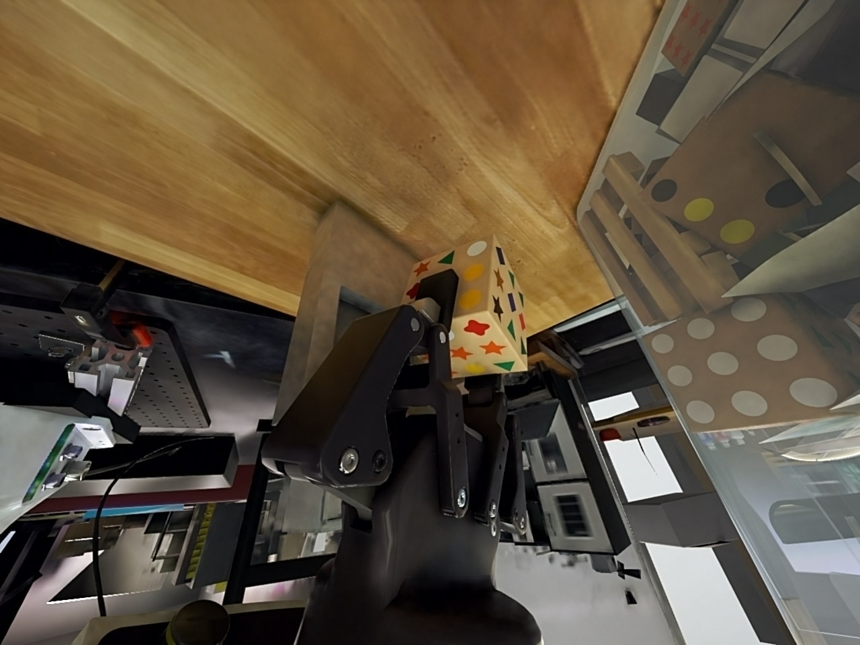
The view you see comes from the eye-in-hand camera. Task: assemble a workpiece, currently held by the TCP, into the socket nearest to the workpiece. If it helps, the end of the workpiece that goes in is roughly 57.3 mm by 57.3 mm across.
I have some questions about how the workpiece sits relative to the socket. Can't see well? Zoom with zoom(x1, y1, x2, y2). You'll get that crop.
zoom(280, 210, 560, 490)
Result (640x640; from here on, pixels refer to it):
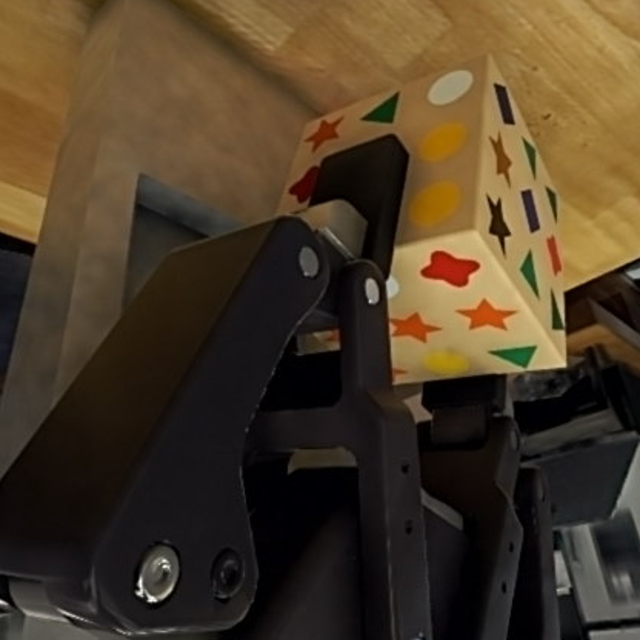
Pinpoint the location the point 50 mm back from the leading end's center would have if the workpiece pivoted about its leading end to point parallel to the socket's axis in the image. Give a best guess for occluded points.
[482, 172]
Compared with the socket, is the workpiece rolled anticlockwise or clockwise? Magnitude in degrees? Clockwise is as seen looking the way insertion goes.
Clockwise, 12°
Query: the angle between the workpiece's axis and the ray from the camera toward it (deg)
58°
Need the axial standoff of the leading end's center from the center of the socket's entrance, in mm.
22 mm
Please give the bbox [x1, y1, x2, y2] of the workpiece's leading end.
[249, 124, 395, 388]
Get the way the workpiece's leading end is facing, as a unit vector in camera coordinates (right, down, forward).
[-0.83, 0.19, 0.53]
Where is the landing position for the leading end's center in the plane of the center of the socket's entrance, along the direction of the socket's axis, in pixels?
[283, 287]
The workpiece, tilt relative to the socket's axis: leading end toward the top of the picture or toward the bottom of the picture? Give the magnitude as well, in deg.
Up, 14°
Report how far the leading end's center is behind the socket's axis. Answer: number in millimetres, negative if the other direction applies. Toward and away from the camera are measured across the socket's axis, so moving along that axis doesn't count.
26
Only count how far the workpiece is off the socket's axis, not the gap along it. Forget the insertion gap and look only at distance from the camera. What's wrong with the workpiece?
Too far from the camera.
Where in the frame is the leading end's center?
[336, 256]
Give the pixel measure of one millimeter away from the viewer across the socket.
2.5
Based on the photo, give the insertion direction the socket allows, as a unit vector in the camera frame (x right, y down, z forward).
[-0.74, 0.42, 0.53]
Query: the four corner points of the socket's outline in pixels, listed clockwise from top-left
[138, 170], [301, 252], [311, 434], [110, 386]
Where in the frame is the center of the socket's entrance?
[226, 305]
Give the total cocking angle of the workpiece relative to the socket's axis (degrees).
14°
